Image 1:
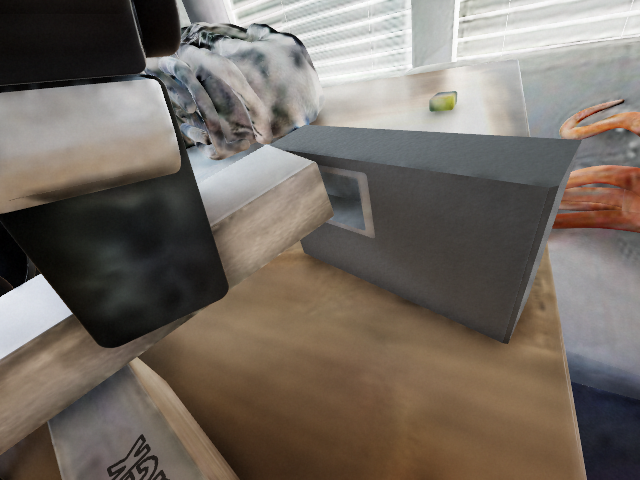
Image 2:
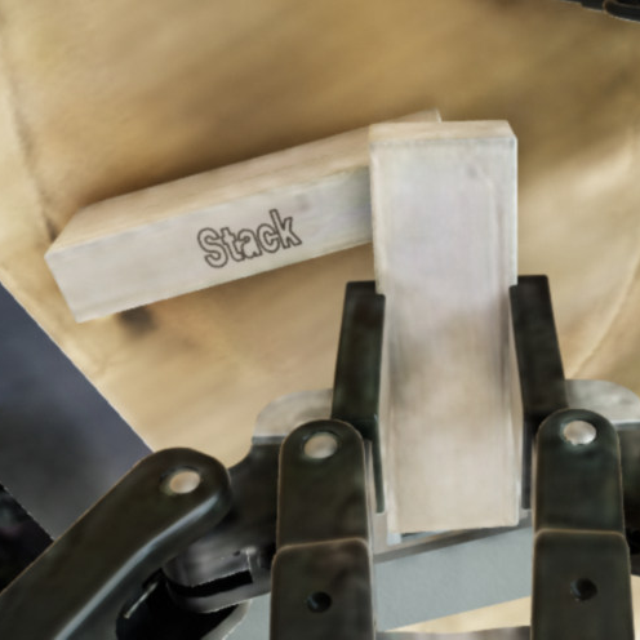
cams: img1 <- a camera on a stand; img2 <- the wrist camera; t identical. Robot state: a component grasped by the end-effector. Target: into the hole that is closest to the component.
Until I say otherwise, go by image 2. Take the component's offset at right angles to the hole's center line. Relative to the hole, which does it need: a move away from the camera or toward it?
away
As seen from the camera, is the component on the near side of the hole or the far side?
near
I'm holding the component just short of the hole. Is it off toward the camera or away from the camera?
It's off toward the camera.
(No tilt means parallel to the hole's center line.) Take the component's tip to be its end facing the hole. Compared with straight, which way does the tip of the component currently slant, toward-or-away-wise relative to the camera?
Toward the camera
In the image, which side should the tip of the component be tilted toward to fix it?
Right
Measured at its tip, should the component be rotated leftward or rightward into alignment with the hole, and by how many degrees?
Rightward, 13°
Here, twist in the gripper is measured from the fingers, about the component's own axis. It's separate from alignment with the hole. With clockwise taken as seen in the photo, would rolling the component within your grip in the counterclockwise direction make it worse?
Yes
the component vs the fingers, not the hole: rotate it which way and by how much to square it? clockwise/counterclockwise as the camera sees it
clockwise, 3°
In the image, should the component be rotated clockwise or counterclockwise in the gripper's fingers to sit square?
clockwise
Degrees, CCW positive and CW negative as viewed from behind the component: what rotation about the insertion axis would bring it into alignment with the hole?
-2°
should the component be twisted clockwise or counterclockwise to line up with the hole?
clockwise
